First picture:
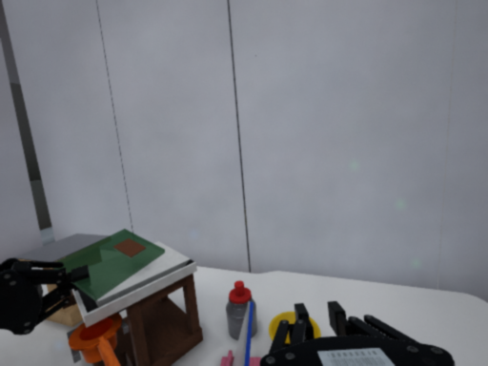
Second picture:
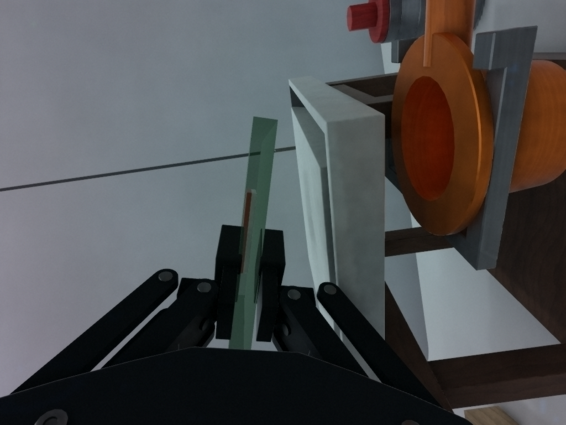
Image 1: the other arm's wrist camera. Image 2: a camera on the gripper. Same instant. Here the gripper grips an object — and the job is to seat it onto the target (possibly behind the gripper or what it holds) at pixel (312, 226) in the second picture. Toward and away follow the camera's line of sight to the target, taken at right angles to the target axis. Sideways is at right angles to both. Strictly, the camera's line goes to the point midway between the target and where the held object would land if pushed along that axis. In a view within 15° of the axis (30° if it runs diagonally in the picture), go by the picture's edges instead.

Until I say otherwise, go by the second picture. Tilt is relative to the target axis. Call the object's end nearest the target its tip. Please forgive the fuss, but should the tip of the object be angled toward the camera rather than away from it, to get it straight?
Yes
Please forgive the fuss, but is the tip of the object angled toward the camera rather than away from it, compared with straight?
No
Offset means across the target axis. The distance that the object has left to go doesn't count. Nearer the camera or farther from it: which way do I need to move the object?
Farther from it.
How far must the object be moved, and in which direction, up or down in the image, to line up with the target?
3.0 mm up
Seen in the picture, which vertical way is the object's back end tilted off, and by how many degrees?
Up, 13°
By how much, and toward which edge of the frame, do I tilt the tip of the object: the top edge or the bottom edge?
13° toward the top edge
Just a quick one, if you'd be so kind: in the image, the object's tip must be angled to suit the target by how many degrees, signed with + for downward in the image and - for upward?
-13°
